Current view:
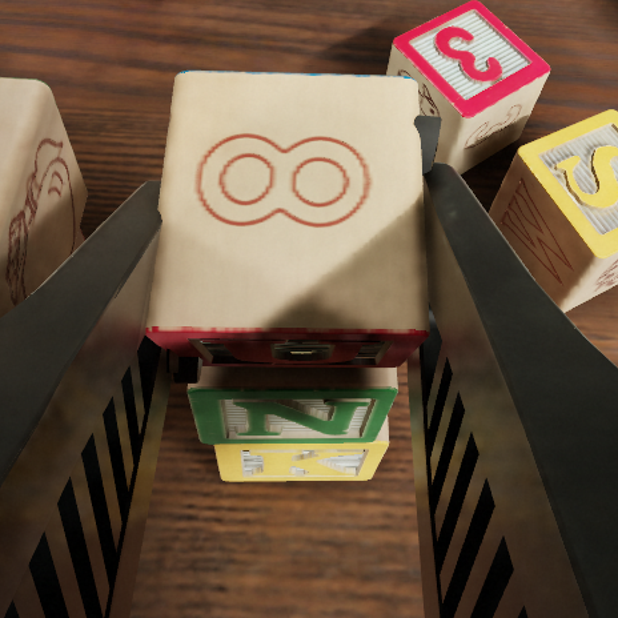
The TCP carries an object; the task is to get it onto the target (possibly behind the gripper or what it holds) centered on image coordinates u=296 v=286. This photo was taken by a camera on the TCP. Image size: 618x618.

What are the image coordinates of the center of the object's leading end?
(295, 257)
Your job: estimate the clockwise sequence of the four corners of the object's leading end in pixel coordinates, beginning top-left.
(204, 159), (393, 163), (399, 368), (182, 366)
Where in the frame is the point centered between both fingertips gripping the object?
(294, 214)
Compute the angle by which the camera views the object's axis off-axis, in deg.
14°
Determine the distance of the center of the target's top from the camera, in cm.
11.5 cm
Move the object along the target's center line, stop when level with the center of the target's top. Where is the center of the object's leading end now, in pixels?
(294, 275)
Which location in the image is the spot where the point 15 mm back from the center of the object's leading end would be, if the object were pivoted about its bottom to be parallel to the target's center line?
(299, 206)
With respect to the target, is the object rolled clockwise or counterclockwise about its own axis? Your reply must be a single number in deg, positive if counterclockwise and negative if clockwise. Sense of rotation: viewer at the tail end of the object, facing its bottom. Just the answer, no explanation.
-1
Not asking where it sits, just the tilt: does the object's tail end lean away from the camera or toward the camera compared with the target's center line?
toward
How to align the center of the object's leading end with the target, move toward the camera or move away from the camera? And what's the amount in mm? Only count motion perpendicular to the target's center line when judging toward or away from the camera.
toward, 1.7 mm
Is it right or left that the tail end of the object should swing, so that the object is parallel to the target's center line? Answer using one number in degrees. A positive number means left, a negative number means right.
-2
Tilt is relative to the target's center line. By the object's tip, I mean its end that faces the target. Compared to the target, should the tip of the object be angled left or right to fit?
Left.
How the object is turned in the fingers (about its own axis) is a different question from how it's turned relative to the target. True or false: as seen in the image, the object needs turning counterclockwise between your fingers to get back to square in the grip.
True
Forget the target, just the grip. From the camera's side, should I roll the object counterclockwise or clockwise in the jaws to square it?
counterclockwise
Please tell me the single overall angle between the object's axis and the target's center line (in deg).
12°
